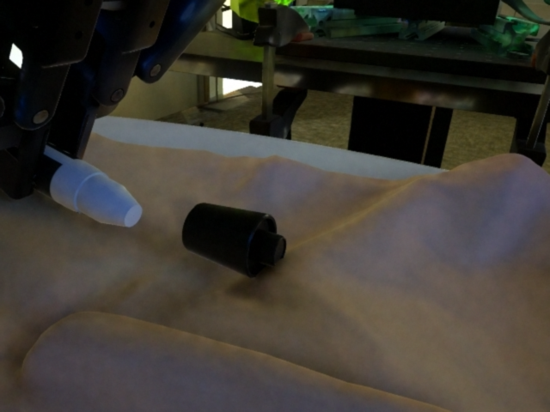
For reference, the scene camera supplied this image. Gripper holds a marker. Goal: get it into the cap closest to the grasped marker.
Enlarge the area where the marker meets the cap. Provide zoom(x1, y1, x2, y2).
zoom(70, 110, 330, 370)
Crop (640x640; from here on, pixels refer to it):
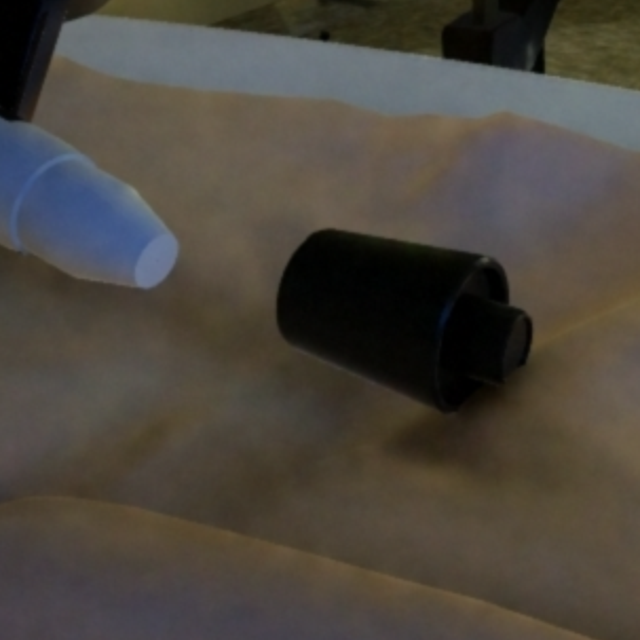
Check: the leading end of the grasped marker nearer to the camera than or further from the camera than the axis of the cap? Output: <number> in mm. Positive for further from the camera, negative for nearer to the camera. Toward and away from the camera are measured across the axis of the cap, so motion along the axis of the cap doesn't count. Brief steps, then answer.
Leading end at (157, 261), cap at (313, 288)
Gap along the axis ≈ 23.2 mm
Pushed straight in, it lands at (300, 305)
Its miss has a component of 7.0 px nearer to the camera
Scale that way ≈ 4.21 px/mm
Offset = 7.0 / 4.21 = 1.7 mm
So: -1.7
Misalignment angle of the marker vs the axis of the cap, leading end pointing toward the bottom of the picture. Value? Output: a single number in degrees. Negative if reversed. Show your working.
Leading end at (157, 261)
20 mm back along its center line: (47, 200)
If it were straight, that would be at (46, 227)
The difference has a component of 25.5 px toward the top of the picture
At about 7.21 px/mm, that's 25.5 / 7.21 = 3.5 mm
Its back end leans asin(3.5 / 20) = 10° that way, so its leading end points toward the bottom of the picture
So: 10
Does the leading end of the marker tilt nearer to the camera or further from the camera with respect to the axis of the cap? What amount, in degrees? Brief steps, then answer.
Leading end at (157, 261)
20 mm back along its center line: (47, 200)
If it were straight, that would be at (46, 227)
The difference has a component of 10.4 px nearer to the camera
At about 5.45 px/mm, that's 10.4 / 5.45 = 1.9 mm
Its back end leans asin(1.9 / 20) = 5° that way, so its leading end points further from the camera
So: 5° further
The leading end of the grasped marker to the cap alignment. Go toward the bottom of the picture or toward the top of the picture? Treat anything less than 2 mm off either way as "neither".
Up
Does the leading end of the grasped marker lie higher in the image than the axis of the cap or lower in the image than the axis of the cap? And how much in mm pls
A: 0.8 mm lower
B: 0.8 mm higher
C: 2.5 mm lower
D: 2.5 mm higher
C
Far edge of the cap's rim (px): (341, 297)
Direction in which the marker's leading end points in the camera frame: [0.86, 0.41, -0.31]
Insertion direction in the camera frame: [0.89, 0.23, -0.38]
